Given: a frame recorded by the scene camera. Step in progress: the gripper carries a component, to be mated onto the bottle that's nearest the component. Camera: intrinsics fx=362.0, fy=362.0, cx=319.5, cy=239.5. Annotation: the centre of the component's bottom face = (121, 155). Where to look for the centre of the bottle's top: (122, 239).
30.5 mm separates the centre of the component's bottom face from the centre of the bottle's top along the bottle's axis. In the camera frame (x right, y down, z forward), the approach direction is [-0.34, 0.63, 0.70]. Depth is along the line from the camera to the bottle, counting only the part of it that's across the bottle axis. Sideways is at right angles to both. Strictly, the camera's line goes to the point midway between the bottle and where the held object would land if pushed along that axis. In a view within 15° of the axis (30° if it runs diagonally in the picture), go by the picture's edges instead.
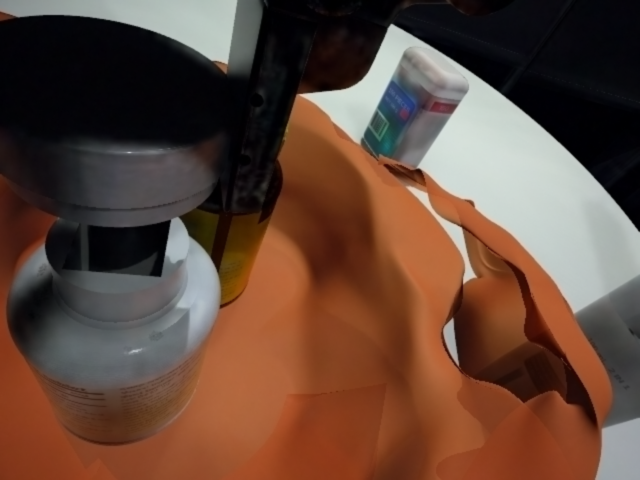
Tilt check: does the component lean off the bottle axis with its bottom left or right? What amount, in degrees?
Right, 1°

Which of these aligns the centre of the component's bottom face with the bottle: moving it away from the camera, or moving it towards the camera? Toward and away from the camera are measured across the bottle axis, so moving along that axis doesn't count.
Away

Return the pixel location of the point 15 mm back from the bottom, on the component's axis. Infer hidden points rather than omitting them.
(116, 82)

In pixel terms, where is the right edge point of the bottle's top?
(189, 236)

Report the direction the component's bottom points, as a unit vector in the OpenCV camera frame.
[-0.32, 0.63, 0.70]

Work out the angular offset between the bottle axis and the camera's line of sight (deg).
39°

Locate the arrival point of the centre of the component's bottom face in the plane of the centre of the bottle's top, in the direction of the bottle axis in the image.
(127, 252)

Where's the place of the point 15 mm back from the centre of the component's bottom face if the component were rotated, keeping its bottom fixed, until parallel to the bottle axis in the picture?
(118, 82)
